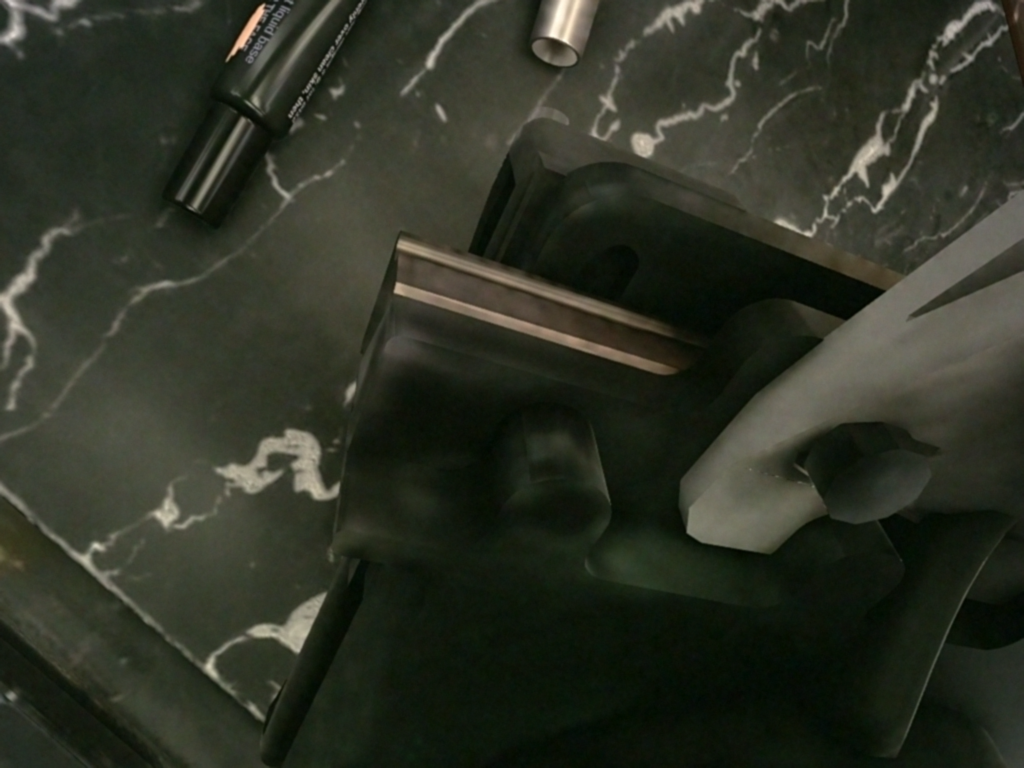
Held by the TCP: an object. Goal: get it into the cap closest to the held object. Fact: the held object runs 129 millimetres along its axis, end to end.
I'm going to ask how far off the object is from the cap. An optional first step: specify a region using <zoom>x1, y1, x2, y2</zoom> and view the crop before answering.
<zoom>480, 0, 640, 160</zoom>
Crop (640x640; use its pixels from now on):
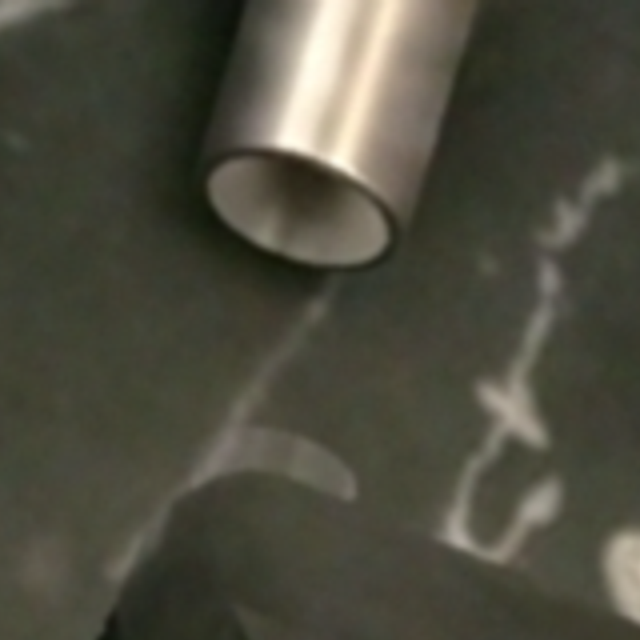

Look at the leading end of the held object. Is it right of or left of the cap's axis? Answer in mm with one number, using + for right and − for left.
3.5

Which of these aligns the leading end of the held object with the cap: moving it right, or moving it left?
left

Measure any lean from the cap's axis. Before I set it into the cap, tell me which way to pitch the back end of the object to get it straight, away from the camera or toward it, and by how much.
Away from the camera by 6°

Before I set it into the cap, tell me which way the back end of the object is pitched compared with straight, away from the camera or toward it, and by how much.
Toward the camera by 6°
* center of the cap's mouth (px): (297, 212)
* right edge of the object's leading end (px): (354, 495)
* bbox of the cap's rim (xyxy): [209, 157, 387, 264]
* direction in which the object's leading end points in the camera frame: [0.23, -0.96, 0.13]

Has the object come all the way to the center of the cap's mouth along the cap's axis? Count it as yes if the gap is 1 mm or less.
no
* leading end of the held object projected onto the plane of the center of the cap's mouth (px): (350, 227)
